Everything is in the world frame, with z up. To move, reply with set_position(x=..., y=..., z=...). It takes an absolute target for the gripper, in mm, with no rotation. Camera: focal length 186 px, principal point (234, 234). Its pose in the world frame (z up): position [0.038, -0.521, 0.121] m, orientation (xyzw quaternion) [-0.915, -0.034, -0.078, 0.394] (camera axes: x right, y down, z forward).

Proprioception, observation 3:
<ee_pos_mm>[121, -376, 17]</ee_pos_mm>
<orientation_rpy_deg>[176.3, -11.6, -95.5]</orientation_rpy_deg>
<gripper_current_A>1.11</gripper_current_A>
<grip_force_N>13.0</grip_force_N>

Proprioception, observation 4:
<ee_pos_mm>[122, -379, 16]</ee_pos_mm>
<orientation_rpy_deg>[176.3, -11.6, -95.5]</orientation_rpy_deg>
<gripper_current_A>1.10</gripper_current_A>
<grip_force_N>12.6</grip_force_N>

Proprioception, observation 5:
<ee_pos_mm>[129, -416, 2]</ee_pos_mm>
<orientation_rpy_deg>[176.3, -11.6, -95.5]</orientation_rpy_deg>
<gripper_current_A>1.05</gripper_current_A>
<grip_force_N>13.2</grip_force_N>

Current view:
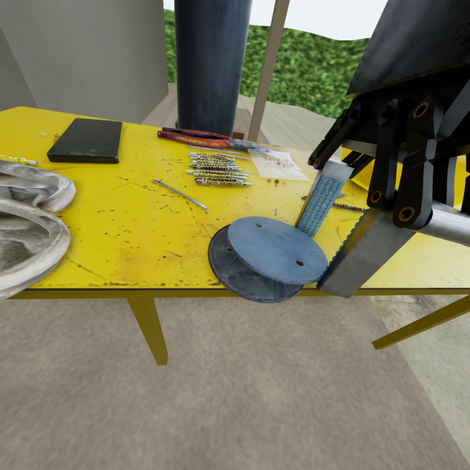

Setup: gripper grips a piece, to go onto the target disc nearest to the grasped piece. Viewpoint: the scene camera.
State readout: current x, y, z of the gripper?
[129, -416, 2]
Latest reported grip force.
13.2 N
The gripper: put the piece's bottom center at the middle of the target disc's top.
set_position(x=115, y=-421, z=-7)
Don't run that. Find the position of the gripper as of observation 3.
[121, -376, 17]
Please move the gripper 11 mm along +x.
set_position(x=140, y=-416, z=2)
